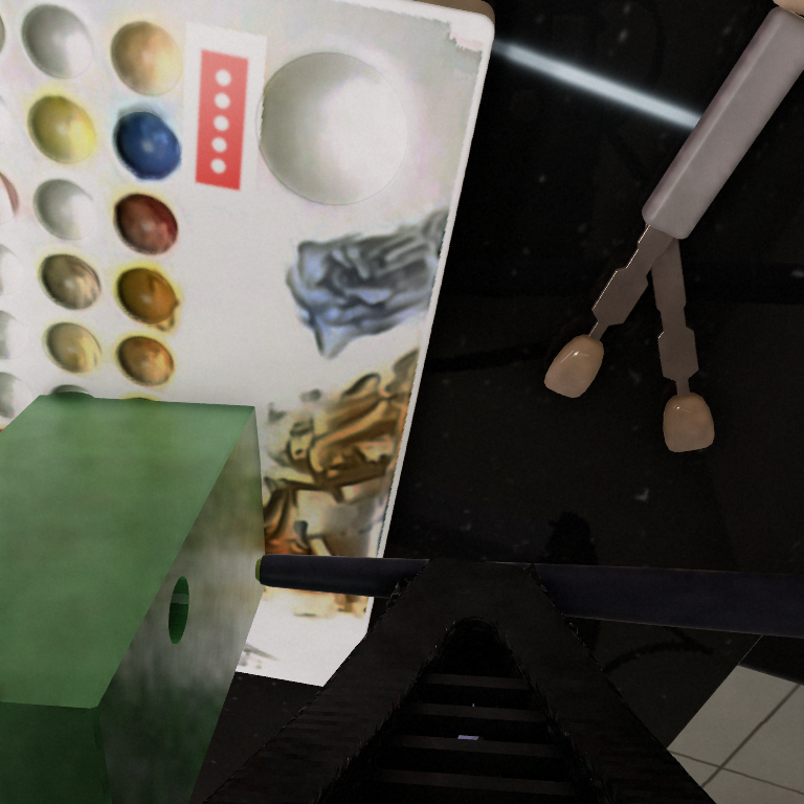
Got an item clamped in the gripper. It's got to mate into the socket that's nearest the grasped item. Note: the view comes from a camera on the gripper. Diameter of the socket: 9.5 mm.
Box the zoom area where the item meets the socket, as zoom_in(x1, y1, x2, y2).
zoom_in(160, 440, 460, 740)
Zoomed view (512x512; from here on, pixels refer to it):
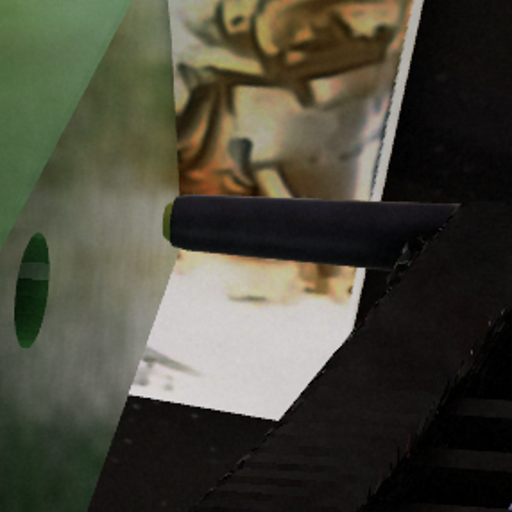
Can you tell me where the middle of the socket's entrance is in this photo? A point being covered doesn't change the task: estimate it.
(32, 290)
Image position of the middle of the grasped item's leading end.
(166, 220)
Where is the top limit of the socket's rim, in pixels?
(39, 232)
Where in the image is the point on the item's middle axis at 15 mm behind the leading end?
(335, 232)
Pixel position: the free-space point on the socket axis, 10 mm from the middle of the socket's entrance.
(151, 298)
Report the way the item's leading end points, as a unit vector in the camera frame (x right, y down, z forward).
[-1.00, -0.05, 0.07]
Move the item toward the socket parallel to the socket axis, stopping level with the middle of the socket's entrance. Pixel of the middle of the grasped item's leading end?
(65, 214)
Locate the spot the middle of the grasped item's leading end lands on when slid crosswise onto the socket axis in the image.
(140, 297)
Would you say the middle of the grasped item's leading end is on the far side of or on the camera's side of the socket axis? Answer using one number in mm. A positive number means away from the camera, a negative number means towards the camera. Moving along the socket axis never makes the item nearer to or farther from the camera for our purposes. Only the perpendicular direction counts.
7.5
